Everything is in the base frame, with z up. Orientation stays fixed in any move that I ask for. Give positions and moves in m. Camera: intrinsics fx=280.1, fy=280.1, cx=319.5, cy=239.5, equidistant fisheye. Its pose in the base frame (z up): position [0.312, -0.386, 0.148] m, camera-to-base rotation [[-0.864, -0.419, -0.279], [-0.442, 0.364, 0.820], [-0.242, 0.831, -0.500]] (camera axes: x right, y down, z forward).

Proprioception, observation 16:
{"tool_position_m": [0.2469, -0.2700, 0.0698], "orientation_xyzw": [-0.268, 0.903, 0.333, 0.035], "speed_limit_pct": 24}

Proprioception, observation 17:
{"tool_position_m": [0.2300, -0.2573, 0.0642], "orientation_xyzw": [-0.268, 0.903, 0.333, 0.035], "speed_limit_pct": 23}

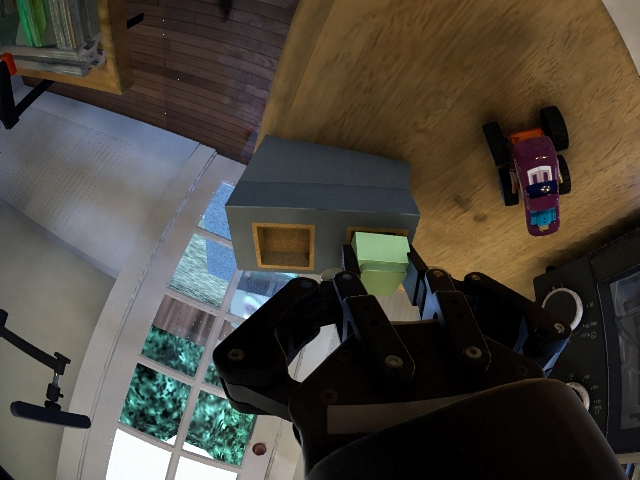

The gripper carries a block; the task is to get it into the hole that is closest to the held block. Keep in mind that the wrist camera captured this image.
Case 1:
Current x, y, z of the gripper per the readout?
[0.2300, -0.2573, 0.0642]
